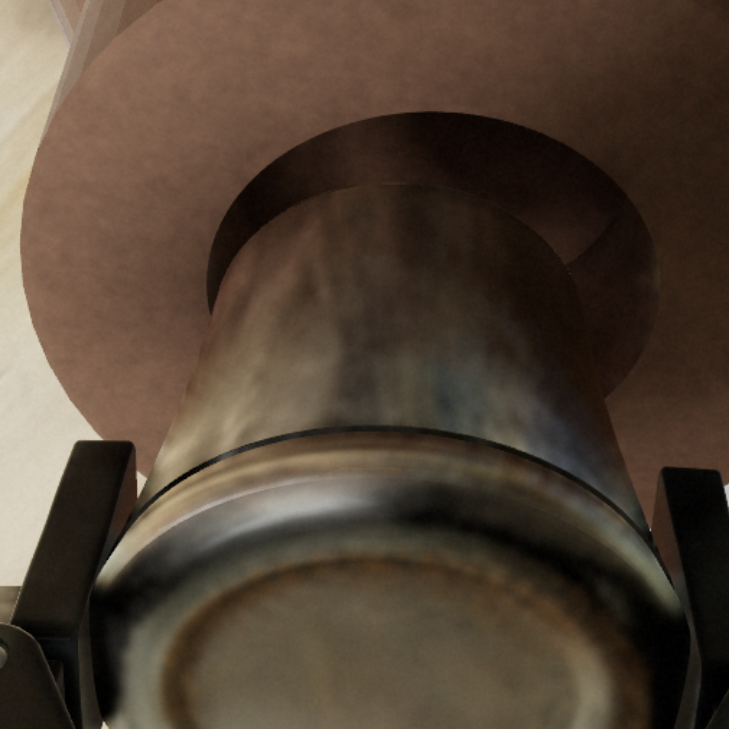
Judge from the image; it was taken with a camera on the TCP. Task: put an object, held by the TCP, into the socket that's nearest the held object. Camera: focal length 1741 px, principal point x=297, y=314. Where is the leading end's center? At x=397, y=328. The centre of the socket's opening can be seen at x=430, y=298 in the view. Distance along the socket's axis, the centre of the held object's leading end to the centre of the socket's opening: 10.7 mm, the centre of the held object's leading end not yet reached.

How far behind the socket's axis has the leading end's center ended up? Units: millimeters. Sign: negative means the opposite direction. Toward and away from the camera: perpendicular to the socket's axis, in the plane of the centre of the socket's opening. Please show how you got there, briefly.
Leading end at x=397, y=328, socket at x=430, y=298
Gap along the axis ≈ 10.7 mm
Pushed straight in, it lands at x=399, y=277
Its miss has a component of 20.2 px toward the viewer
Scale that way ≈ 5.61 px/mm
Offset = 20.2 / 5.61 = 3.6 mm
=> -3.6
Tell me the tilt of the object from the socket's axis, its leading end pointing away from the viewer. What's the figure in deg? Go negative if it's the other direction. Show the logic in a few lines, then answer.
Leading end at x=397, y=328
50 mm back along its center line: x=384, y=618
If it were straight, that would be at x=386, y=622
The difference has a component of 3.4 px toward the viewer
At about 5.87 px/mm, that's 3.4 / 5.87 = 0.6 mm
Its rear end leans asin(0.6 / 50) = 1° that way, so its leading end points away from the viewer
=> 1
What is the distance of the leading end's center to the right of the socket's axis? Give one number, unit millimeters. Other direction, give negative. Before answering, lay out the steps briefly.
Leading end at x=397, y=328, socket at x=430, y=298
Gap along the axis ≈ 10.7 mm
Pushed straight in, it lands at x=399, y=277
Its miss has a component of 31.6 px to the left
Scale that way ≈ 7.27 px/mm
Offset = 31.6 / 7.27 = 4.3 mm
=> -4.3
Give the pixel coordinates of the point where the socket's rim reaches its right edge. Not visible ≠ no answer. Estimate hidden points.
x=658, y=305
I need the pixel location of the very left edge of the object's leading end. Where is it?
x=215, y=322
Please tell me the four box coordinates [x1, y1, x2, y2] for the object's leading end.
[215, 179, 583, 459]
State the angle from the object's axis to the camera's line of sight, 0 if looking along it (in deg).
40 deg
